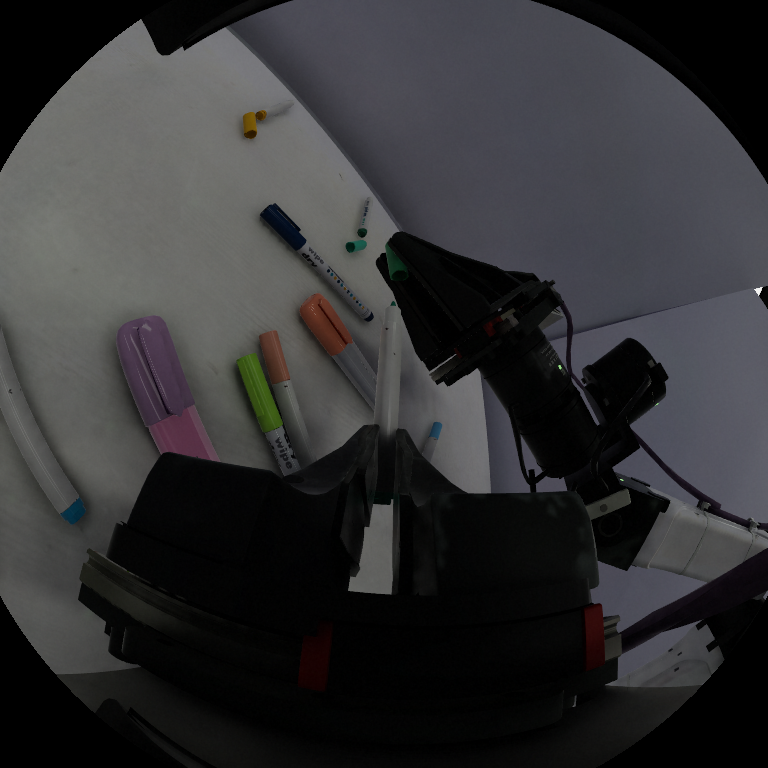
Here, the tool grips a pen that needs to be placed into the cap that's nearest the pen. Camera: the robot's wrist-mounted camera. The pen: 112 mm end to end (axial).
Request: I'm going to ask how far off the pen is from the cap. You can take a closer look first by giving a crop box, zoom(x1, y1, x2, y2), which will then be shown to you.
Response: zoom(320, 240, 440, 360)
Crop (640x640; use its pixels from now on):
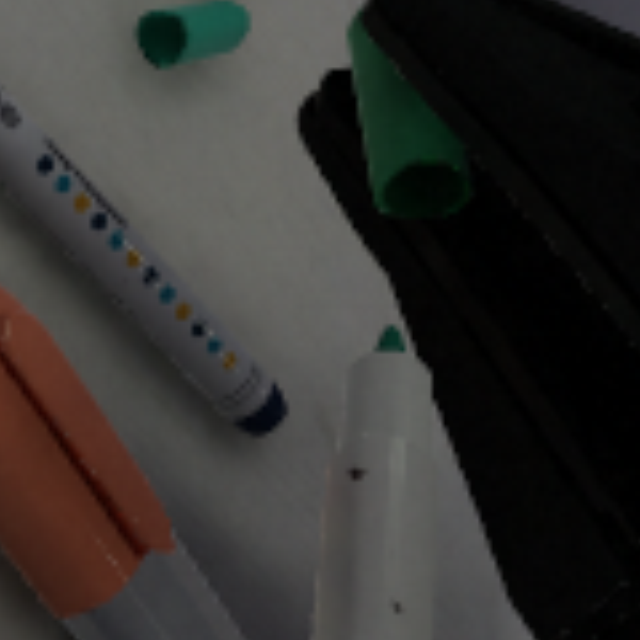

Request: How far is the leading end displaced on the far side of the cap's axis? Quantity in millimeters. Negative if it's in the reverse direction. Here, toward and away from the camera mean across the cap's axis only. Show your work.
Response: Leading end at (391, 327), cap at (424, 190)
Gap along the axis ≈ 22.9 mm
Pushed straight in, it lands at (367, 176)
Its miss has a component of 23.0 px to the near side
Scale that way ≈ 5.52 px/mm
Offset = 23.0 / 5.52 = 4.2 mm
Answer: -4.2

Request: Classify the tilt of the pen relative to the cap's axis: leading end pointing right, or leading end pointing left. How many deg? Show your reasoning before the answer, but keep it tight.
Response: Leading end at (391, 327)
30 mm back along its center line: (377, 564)
If it were straight, that would be at (428, 562)
The difference has a component of 50.9 px left
At about 9.9 px/mm, that's 50.9 / 9.9 = 5.1 mm
Its back end leans asin(5.1 / 30) = 10° that way, so its leading end points right
Answer: 10° right

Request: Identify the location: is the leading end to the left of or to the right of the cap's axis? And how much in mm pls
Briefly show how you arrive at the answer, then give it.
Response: Leading end at (391, 327), cap at (424, 190)
Gap along the axis ≈ 22.9 mm
Pushed straight in, it lands at (367, 176)
Its miss has a component of 53.9 px left
Scale that way ≈ 8.42 px/mm
Offset = 53.9 / 8.42 = 6.4 mm
Answer: 6.4 mm left

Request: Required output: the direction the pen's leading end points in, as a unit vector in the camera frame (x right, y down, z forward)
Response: [0.06, -0.93, 0.37]
